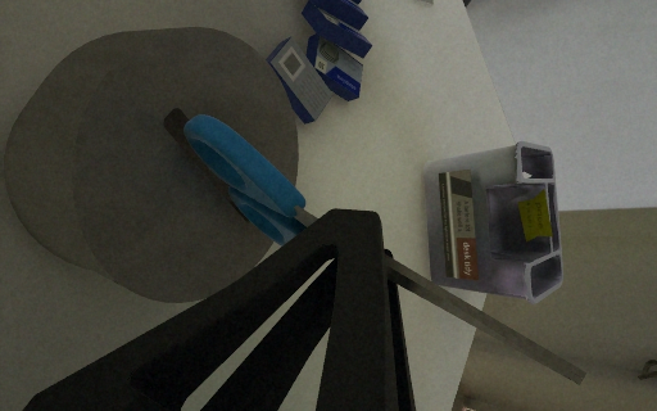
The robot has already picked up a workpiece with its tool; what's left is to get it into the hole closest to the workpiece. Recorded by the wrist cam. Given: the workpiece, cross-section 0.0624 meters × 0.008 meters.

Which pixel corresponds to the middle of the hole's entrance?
(217, 173)

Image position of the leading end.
(222, 173)

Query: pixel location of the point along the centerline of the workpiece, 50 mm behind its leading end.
(298, 216)

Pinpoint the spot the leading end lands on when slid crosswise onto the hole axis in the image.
(223, 174)

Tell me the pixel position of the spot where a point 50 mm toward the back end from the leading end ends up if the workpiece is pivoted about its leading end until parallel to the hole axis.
(325, 195)

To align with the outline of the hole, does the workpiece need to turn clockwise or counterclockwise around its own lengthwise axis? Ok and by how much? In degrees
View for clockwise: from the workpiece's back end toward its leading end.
counterclockwise, 4°

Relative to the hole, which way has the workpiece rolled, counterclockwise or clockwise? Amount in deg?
clockwise, 4°

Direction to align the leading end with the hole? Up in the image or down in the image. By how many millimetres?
0 mm

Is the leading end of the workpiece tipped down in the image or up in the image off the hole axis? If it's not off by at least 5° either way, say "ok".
up

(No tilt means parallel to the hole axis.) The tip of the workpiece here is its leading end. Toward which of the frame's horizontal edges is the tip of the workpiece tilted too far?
Toward the top edge

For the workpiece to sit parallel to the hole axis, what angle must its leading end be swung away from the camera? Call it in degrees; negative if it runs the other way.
-12

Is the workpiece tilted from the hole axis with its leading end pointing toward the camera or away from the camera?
away
